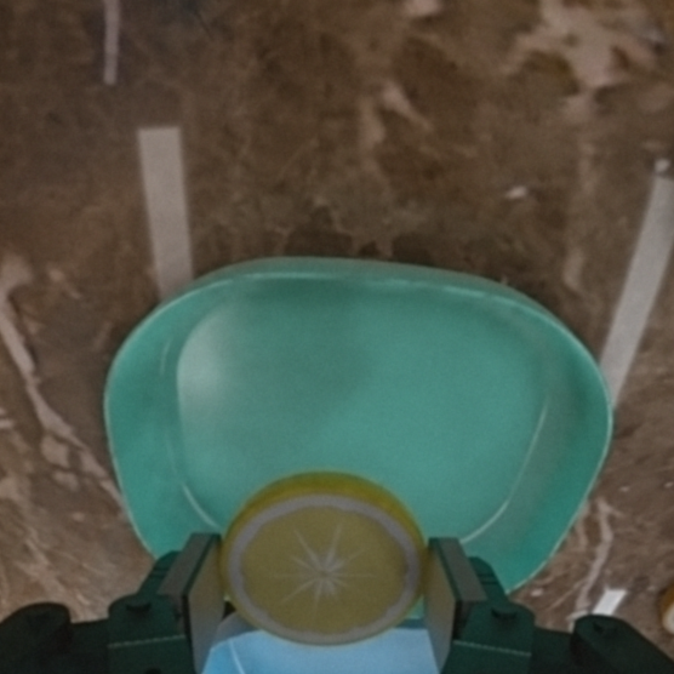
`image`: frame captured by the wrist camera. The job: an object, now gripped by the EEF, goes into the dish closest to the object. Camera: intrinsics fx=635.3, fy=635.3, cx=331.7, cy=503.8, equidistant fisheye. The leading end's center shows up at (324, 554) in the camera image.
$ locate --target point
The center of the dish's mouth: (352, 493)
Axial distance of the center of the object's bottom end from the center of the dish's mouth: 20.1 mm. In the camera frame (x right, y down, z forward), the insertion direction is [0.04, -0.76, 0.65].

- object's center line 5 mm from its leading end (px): (324, 566)
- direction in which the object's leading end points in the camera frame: [0.01, -0.55, 0.83]
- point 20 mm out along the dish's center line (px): (351, 552)
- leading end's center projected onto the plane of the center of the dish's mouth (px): (327, 494)
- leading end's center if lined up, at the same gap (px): (351, 552)
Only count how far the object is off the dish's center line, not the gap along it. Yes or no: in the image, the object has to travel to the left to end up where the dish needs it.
No
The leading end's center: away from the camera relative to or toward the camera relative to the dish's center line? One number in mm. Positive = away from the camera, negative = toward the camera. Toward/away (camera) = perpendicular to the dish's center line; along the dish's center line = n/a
1.1
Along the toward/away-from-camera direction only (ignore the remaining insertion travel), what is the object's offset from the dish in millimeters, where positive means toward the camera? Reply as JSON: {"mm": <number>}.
{"mm": -1.1}
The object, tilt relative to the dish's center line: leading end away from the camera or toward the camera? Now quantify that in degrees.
16.0 deg away
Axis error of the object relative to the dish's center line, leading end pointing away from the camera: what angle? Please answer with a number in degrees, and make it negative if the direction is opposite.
16.0
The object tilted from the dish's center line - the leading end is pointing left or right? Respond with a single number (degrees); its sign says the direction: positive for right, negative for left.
-1.3
